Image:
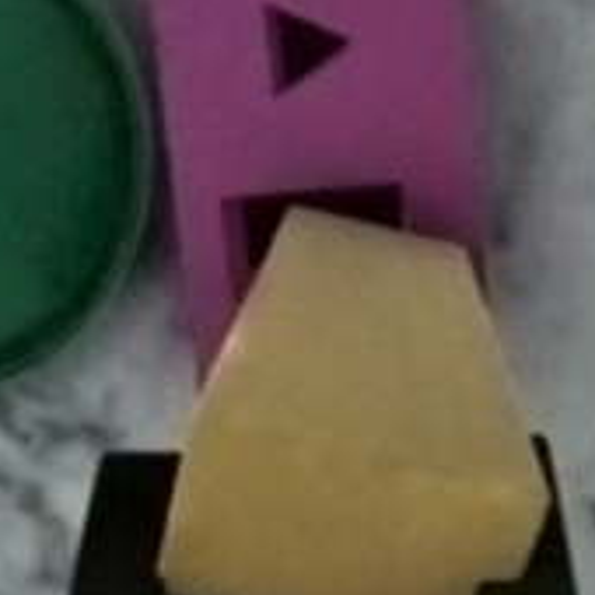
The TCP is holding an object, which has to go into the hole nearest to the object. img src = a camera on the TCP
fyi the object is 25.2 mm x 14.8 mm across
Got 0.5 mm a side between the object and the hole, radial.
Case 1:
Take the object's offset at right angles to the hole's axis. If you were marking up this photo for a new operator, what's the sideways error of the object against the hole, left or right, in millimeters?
Right, 7.1 mm

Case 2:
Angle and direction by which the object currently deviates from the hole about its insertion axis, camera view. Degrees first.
18.6° clockwise

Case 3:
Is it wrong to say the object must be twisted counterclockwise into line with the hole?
No

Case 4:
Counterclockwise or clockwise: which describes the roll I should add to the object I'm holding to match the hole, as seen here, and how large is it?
Counterclockwise, 18.6°.

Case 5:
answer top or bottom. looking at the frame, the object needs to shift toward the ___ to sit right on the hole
top

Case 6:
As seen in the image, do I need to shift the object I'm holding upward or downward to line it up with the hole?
upward

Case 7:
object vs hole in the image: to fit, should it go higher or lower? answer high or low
high

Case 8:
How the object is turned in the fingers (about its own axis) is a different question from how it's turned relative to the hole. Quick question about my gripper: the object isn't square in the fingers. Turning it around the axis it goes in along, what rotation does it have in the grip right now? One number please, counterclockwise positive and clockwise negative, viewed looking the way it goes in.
-15.3°

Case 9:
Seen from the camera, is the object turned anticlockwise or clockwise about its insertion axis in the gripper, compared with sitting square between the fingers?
Clockwise
